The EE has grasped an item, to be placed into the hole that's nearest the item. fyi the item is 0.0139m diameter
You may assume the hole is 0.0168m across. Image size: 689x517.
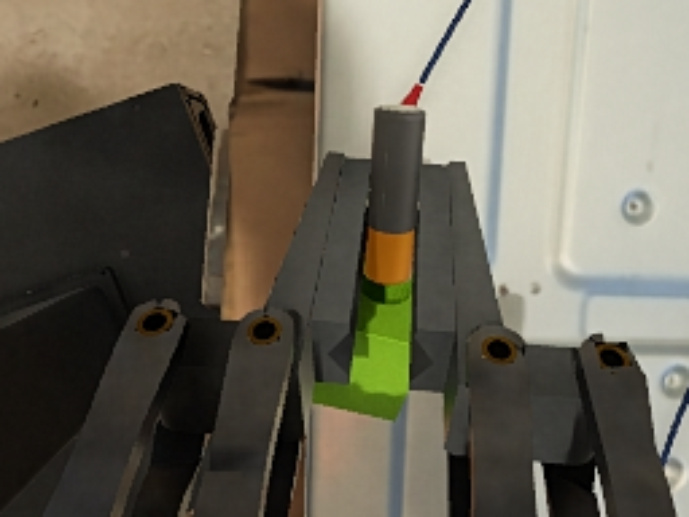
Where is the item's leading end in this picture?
(387, 278)
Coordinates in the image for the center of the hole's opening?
(384, 284)
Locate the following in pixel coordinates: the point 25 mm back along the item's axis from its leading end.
(393, 199)
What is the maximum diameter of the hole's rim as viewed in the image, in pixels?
57
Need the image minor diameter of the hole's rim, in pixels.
38
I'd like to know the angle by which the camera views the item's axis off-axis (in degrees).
63
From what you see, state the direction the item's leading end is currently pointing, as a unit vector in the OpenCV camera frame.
[-0.06, 0.93, 0.36]
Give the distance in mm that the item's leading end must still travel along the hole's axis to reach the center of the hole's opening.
2.7 mm
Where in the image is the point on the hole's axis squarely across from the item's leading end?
(386, 277)
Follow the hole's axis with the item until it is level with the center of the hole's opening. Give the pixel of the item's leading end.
(385, 285)
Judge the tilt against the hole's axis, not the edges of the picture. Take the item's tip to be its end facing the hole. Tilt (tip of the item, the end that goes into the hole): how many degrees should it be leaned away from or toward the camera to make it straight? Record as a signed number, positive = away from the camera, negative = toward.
13°
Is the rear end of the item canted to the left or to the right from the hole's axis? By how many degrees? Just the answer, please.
14° left
